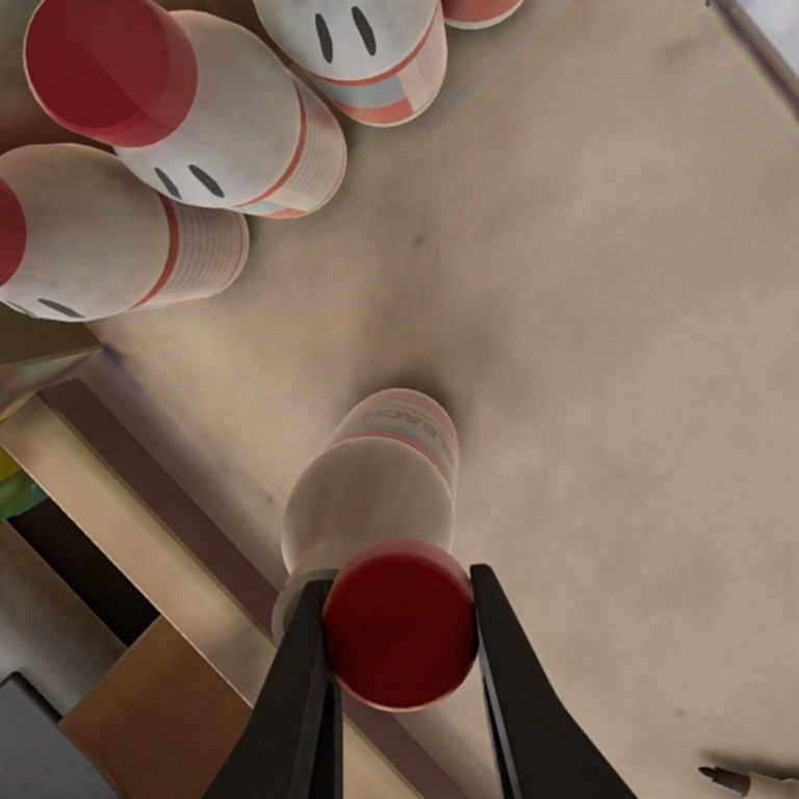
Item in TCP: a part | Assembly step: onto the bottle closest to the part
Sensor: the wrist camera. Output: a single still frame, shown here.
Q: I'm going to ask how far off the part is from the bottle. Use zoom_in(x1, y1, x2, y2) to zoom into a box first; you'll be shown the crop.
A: zoom_in(170, 309, 660, 799)
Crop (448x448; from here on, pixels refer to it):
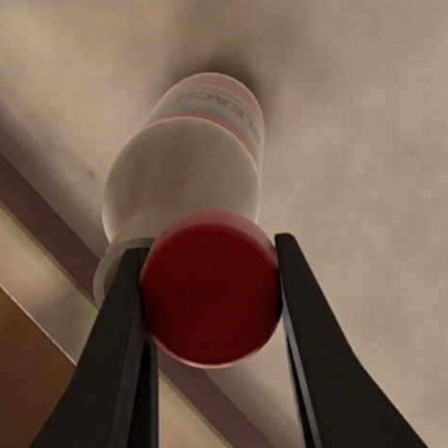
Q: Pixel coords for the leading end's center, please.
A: (213, 276)
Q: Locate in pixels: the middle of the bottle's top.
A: (147, 290)
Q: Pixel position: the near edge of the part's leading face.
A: (232, 210)
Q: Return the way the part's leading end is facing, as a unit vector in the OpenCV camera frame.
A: [0.04, 0.00, 1.00]
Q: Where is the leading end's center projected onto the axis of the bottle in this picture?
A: (143, 300)
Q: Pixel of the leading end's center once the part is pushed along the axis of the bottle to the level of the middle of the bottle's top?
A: (215, 266)
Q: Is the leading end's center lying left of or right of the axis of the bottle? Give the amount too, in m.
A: Right, 0.0111 m
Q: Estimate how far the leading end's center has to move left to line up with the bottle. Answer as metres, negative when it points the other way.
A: 0.0111
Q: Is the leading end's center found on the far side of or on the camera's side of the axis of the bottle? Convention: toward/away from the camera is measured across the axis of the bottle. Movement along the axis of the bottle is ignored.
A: Camera's side
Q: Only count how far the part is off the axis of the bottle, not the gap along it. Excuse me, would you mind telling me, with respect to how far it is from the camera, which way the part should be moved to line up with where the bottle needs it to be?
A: Farther from the camera
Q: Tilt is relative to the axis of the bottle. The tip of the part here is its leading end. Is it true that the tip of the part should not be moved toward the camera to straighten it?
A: No
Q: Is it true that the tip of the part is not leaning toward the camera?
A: Yes
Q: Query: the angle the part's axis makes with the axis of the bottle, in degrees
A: 10°
